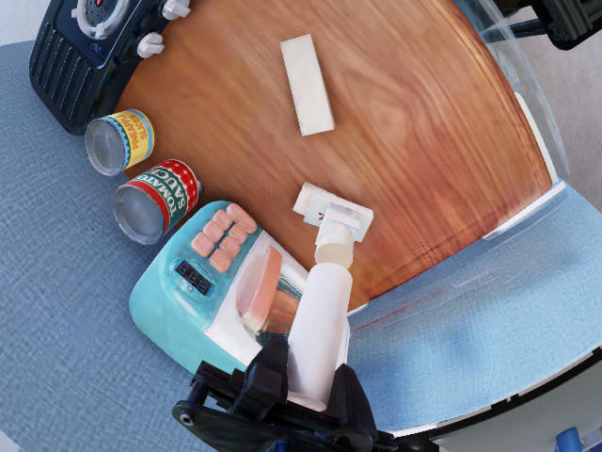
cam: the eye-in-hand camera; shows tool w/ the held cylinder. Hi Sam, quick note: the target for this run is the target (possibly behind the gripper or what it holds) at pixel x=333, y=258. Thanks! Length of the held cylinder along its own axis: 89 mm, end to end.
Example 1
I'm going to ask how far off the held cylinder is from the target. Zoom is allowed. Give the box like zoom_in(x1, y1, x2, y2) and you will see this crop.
zoom_in(160, 152, 460, 452)
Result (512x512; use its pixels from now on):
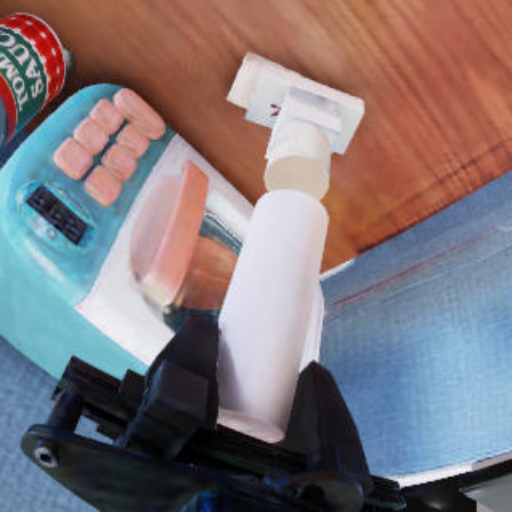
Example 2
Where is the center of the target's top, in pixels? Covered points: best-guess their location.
(296, 181)
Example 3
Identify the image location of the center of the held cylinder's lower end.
(291, 215)
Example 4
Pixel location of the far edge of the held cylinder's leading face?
(288, 238)
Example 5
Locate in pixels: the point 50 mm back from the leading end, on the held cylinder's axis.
(264, 321)
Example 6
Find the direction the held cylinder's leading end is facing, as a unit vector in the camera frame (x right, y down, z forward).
[0.25, -0.60, 0.76]
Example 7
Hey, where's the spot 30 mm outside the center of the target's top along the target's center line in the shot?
(290, 224)
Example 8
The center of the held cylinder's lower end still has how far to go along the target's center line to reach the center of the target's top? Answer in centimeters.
2.98 cm
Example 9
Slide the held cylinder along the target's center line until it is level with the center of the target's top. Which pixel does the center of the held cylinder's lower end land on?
(297, 173)
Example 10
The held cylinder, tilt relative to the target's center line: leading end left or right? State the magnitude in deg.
Right, 4 degrees
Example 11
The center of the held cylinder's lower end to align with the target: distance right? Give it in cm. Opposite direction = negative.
-0.01
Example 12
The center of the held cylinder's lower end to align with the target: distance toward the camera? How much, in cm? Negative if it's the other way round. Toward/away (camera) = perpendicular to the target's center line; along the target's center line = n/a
-0.45
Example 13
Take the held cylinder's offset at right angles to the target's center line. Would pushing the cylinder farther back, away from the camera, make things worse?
No
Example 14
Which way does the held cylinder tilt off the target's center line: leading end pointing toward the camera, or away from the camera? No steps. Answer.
Toward
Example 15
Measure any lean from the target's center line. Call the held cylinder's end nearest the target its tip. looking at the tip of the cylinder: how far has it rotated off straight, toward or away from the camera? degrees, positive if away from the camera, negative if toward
-9°
